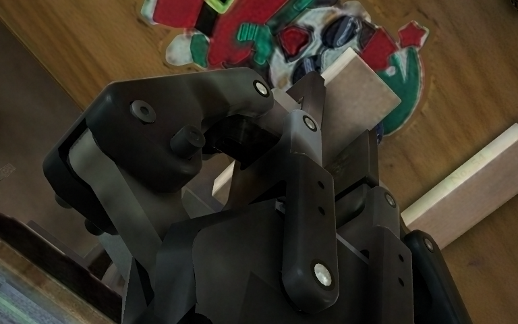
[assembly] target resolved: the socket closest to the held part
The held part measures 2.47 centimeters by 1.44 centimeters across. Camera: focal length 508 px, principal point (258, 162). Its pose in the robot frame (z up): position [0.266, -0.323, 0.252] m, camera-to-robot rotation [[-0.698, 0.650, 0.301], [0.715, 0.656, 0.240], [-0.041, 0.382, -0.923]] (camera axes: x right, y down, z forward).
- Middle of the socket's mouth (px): (207, 219)
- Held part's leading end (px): (235, 206)
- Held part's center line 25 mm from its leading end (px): (278, 165)
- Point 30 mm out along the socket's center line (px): (259, 171)
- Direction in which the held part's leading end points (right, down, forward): [-0.69, 0.67, 0.28]
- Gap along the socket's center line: 10.8 mm
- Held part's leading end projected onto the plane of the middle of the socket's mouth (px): (217, 223)

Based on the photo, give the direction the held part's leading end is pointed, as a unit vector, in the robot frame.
[1.00, 0.01, 0.02]

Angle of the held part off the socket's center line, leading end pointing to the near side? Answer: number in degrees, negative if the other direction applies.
1

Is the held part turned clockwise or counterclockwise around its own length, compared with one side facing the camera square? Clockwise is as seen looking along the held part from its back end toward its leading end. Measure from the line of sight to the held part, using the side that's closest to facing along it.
Counterclockwise

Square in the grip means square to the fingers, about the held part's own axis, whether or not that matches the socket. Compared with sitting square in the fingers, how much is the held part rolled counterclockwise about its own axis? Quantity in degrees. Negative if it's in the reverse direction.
-2

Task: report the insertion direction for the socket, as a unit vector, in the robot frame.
[1.00, 0.00, 0.00]

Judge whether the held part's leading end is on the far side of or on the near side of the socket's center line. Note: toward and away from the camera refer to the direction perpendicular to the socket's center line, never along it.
Far side

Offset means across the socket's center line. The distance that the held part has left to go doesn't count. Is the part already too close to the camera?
No

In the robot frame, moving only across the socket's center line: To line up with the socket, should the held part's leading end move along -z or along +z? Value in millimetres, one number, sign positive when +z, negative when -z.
3.6

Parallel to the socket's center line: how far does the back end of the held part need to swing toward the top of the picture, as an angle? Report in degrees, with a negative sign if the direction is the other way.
-1

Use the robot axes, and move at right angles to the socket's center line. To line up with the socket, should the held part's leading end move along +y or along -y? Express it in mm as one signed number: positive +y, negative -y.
-4.8

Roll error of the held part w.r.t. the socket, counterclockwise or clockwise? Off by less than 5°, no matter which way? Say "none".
none
